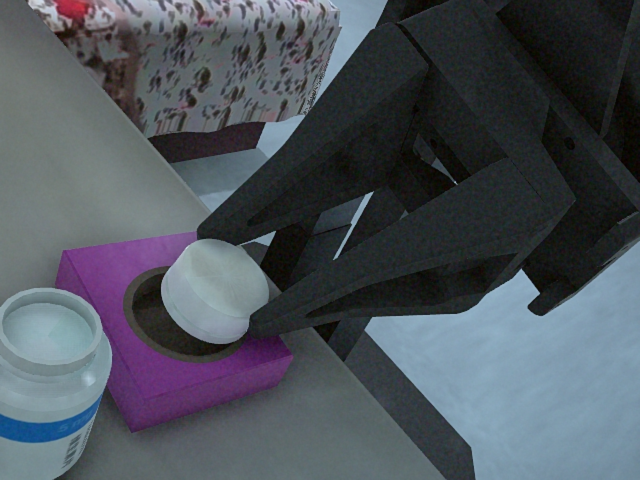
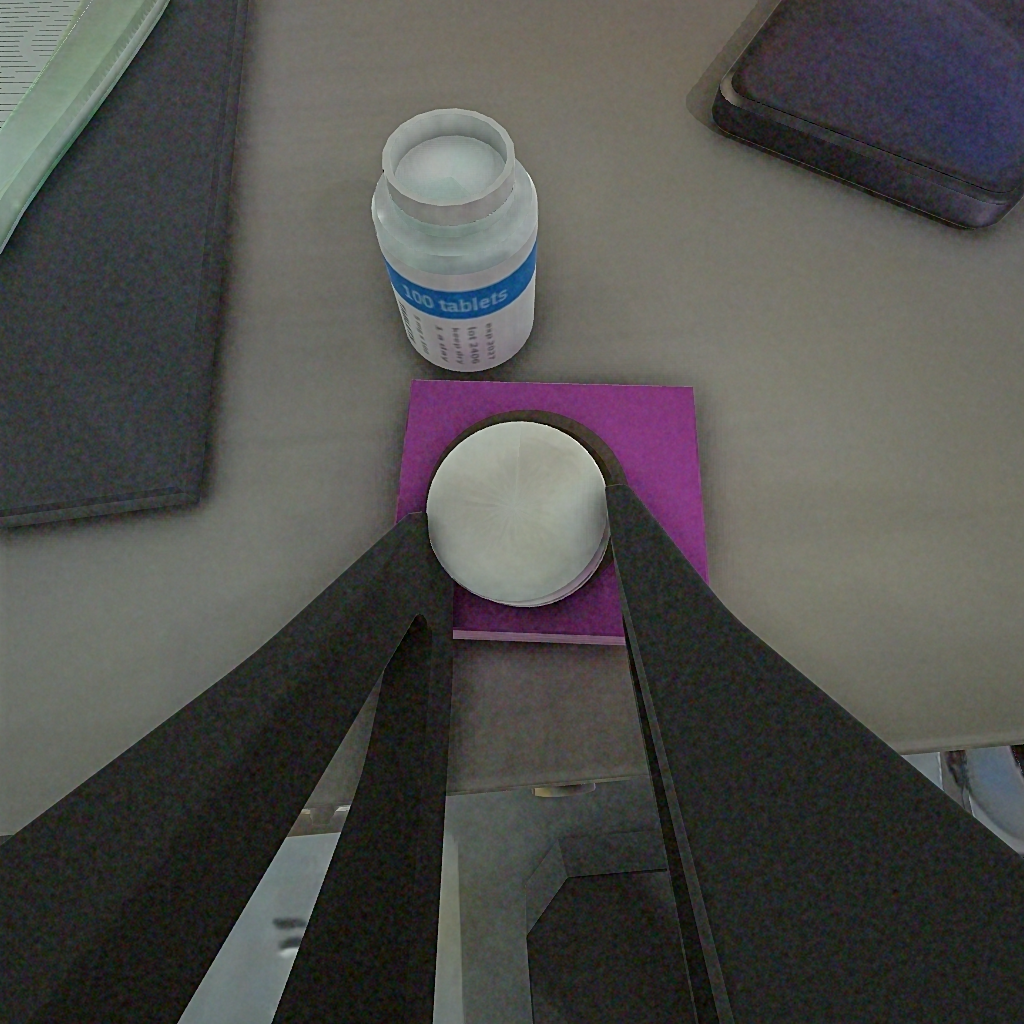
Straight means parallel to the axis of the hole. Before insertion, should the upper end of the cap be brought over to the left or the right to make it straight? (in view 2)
right
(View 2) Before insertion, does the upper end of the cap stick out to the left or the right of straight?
left
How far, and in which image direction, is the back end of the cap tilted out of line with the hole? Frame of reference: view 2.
8° to the left
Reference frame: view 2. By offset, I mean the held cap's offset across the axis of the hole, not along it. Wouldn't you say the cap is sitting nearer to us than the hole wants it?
Yes
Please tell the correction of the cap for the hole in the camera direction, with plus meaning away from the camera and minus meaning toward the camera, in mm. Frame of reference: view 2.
+5 mm
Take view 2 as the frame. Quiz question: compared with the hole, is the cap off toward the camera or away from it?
Toward it
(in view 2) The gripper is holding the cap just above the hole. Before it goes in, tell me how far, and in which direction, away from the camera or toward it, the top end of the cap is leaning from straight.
8 degrees, toward the camera
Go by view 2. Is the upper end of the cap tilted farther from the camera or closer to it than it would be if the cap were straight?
closer
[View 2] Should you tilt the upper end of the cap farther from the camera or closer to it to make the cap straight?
farther
